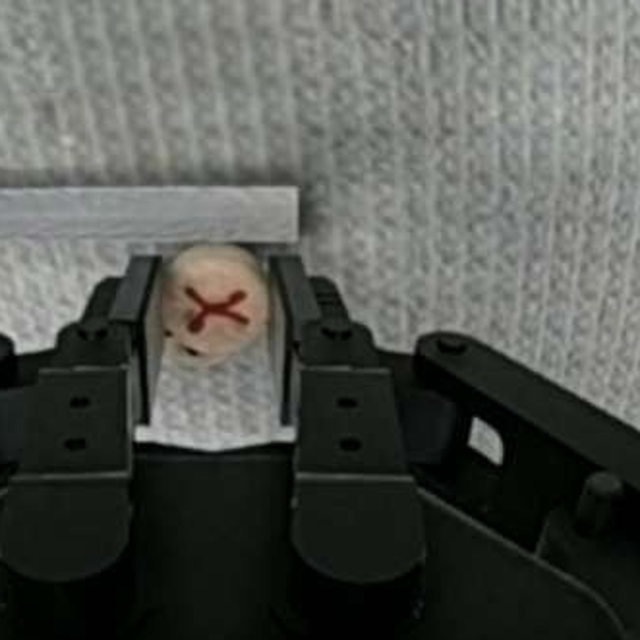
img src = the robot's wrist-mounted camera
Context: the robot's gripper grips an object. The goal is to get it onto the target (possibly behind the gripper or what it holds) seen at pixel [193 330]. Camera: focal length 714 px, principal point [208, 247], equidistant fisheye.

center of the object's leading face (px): [215, 287]
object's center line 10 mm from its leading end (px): [215, 307]
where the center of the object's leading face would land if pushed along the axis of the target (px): [218, 276]
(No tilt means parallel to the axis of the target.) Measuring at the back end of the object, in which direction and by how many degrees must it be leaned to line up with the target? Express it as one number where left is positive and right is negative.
+5°
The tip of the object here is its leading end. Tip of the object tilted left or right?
Left
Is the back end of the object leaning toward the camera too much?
Yes
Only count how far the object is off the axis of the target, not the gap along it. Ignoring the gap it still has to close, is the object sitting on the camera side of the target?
Yes
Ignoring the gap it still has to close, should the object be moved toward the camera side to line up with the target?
No
